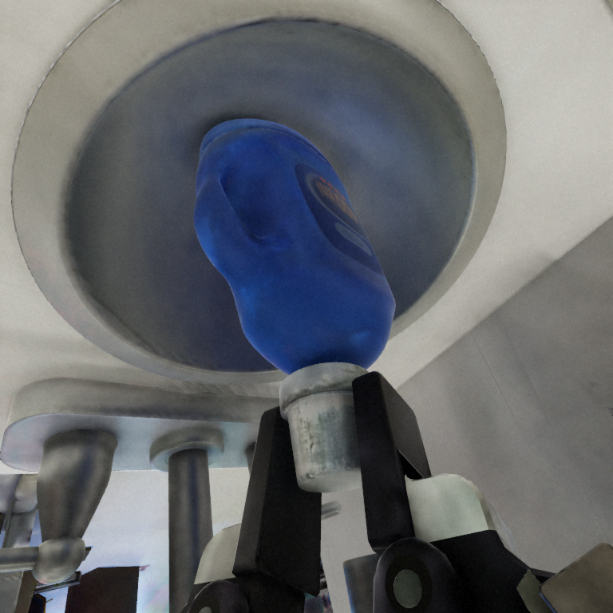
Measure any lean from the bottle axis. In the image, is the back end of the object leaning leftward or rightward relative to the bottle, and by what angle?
Leftward, 9°
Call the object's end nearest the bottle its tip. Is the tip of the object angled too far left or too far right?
Too far right
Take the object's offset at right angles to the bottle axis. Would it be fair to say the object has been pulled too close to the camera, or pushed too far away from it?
pushed
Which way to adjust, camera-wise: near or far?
Near.
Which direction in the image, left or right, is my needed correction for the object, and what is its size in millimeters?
Right, 3.8 mm
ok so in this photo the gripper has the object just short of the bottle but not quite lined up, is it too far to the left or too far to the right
too far to the left
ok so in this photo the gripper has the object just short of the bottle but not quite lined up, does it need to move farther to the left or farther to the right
farther to the right
